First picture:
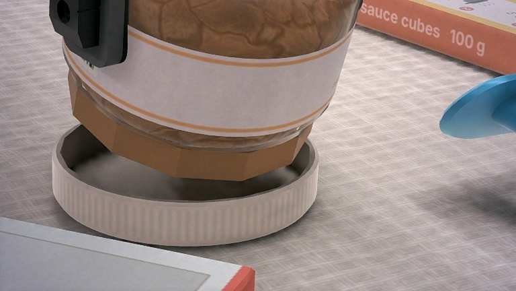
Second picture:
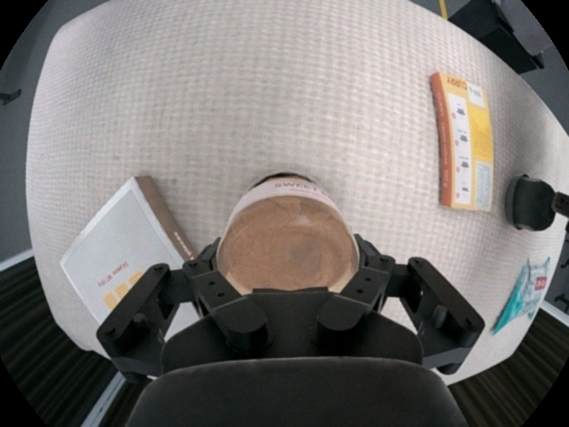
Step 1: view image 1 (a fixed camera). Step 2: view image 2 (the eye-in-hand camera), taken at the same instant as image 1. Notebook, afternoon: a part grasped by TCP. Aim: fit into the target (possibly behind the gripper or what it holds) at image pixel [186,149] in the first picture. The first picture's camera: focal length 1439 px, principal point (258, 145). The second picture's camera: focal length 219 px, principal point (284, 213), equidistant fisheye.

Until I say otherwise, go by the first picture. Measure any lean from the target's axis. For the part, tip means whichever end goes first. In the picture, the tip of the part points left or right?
left
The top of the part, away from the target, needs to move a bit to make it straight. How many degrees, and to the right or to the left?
10° to the left
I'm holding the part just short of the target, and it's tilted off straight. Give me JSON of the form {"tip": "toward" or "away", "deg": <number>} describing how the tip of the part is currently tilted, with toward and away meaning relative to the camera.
{"tip": "away", "deg": 13}
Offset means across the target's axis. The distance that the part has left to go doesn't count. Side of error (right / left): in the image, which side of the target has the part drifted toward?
Right
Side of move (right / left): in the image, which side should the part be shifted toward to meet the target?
Left
